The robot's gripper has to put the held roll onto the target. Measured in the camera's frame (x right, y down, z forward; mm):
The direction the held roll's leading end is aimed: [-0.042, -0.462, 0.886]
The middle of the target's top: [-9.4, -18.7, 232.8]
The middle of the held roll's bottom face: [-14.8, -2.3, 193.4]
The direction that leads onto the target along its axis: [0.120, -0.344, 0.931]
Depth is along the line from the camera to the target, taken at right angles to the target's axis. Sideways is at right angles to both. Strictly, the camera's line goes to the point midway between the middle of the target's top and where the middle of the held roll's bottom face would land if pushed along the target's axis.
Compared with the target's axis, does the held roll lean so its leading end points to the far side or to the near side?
near side
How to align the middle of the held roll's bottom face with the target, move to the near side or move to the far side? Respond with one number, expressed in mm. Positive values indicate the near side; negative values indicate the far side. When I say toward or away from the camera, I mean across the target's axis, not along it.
2
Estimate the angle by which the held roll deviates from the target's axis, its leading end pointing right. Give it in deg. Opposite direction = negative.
-12
